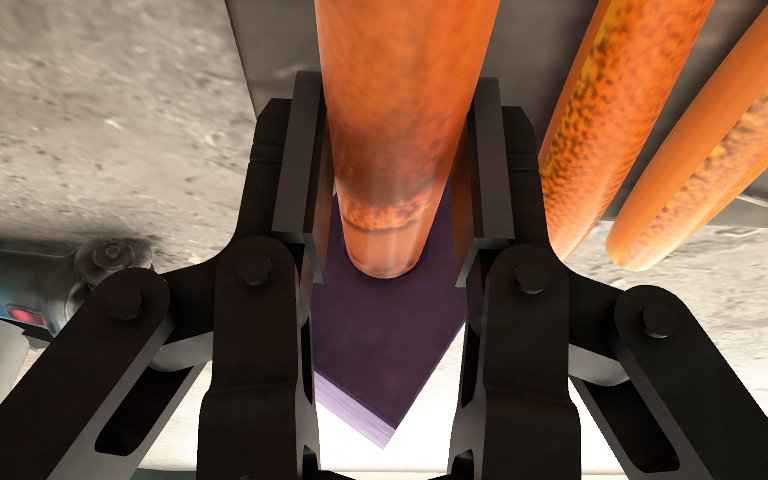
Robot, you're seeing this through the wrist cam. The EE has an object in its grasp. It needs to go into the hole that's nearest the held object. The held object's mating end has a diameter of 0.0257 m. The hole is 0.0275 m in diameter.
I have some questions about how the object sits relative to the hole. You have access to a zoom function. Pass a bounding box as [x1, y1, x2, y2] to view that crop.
[110, 0, 530, 420]
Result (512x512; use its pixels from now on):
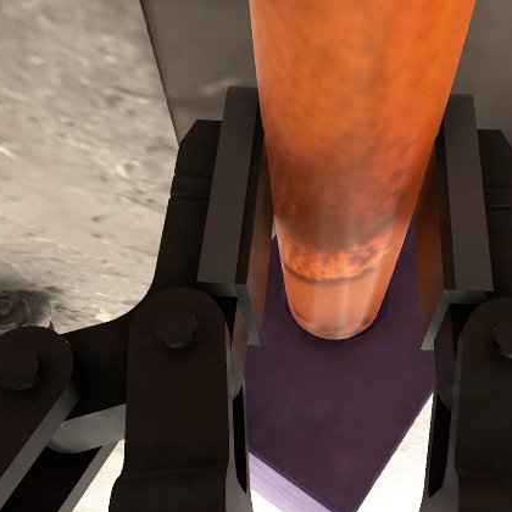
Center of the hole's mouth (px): (336, 289)
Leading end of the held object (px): (334, 299)
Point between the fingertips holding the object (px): (347, 157)
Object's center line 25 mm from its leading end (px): (338, 246)
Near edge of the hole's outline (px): (329, 339)
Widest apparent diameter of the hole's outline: 109 px
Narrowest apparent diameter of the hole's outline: 96 px
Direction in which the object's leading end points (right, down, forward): [-0.04, 0.45, 0.89]
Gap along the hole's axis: 2.4 mm
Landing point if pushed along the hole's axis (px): (333, 303)
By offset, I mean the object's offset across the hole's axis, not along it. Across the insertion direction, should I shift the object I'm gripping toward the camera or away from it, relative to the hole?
I should shift it away from the camera.
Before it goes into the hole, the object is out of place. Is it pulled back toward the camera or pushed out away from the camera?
Pulled back
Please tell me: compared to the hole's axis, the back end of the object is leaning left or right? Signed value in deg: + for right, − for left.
-1
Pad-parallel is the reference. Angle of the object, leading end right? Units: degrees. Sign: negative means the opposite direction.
-1
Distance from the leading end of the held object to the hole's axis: 4.1 mm
